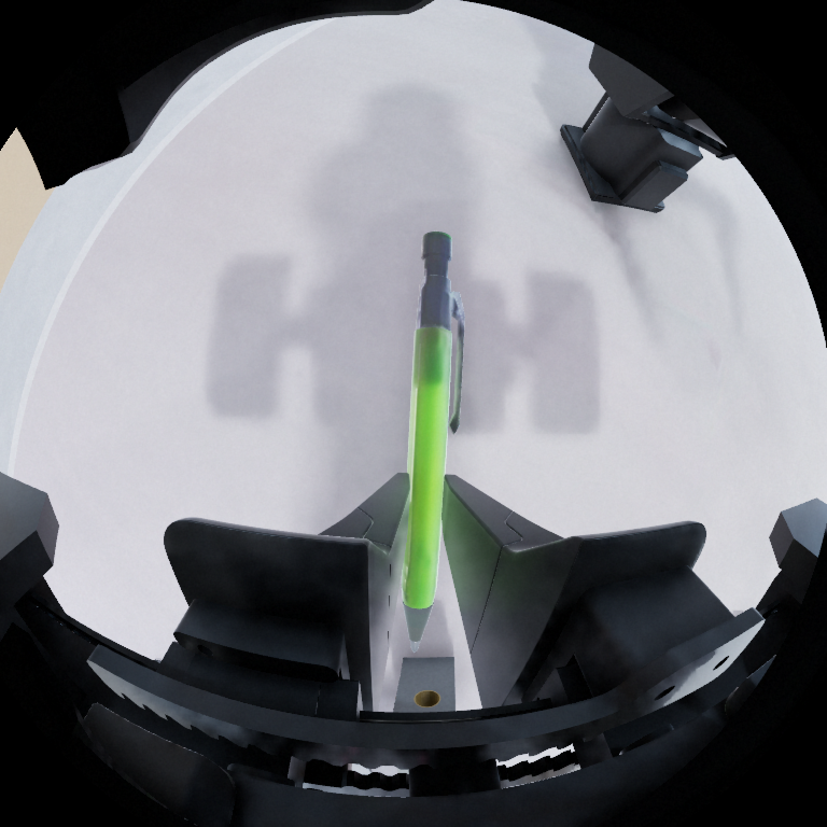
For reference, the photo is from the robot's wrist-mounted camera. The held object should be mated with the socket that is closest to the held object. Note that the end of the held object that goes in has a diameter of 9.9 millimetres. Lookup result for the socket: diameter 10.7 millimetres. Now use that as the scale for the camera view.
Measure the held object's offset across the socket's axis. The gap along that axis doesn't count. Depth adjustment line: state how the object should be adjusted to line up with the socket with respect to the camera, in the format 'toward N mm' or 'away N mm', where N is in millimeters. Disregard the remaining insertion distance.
away 3.0 mm
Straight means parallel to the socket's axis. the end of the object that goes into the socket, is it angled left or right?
left
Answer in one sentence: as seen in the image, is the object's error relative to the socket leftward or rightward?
Its error is leftward.
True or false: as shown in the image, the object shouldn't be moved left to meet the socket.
True
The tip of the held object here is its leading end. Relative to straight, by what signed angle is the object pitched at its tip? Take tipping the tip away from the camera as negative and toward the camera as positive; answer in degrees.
-2.0°
